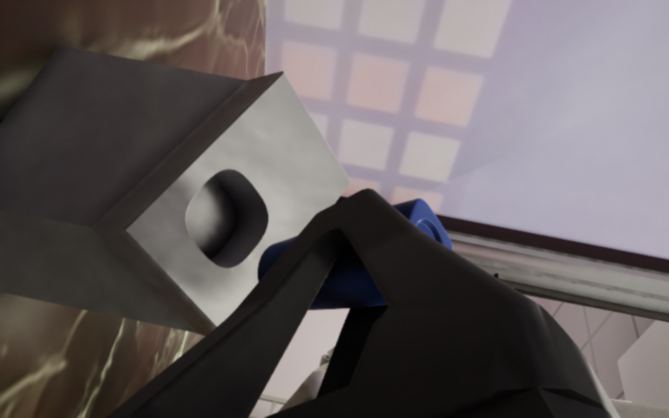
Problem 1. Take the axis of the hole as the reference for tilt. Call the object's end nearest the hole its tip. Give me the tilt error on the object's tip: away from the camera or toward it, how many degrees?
Toward the camera, 4°
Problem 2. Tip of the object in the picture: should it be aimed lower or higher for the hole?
higher
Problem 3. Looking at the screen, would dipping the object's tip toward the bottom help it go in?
No
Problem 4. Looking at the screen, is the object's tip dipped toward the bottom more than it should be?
Yes
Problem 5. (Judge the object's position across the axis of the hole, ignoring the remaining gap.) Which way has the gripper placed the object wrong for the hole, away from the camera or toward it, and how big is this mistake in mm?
Away from the camera, 6.7 mm.
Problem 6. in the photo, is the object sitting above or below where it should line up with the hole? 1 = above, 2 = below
2
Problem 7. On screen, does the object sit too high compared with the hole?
No
